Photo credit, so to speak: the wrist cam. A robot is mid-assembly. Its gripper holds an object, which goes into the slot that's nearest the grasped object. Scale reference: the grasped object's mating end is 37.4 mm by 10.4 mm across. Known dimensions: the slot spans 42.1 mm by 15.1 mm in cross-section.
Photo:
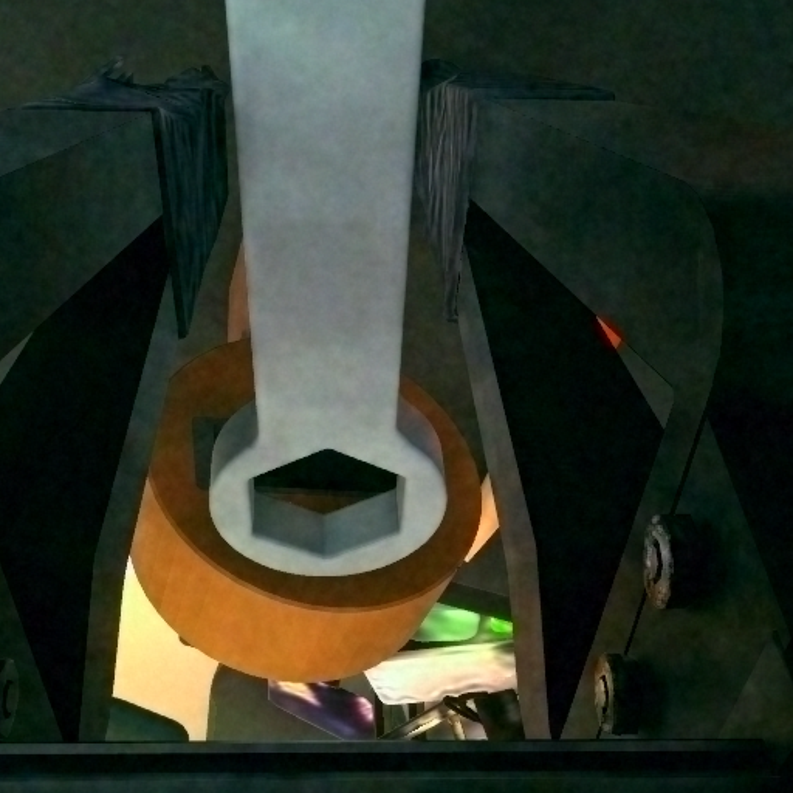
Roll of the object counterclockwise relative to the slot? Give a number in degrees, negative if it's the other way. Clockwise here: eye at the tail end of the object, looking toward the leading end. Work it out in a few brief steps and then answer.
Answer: Across its leading end, its midline runs from (287, 555) to (371, 552)
Matched to the slot, that would run from (288, 559) to (370, 548)
So it's rolled about 7° clockwise
Final answer: -7
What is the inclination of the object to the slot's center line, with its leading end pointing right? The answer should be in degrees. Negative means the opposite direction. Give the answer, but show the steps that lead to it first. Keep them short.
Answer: Leading end at (329, 554)
50 mm back along its center line: (325, 341)
If it were straight, that would be at (423, 358)
The difference has a component of 96.0 px left
At about 7.21 px/mm, that's 96.0 / 7.21 = 13.3 mm
Its tail end leans asin(13.3 / 50) = 15° that way, so its leading end points right
Final answer: +15
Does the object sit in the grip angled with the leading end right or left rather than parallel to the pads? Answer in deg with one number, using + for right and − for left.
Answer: +1
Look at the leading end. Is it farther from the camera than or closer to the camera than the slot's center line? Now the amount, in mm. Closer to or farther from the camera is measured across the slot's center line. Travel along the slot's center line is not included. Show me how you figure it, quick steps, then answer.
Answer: Leading end at (329, 554), slot at (320, 459)
Gap along the axis ≈ 7.1 mm
Pushed straight in, it lands at (319, 575)
Its miss has a component of 106.5 px closer to the camera
Scale that way ≈ 4.1 px/mm
Offset = 106.5 / 4.1 = 26.0 mm
Final answer: 26.0 mm closer
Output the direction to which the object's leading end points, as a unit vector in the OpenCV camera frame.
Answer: [0.00, 0.64, 0.76]
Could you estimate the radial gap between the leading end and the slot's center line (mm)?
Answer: 27.4
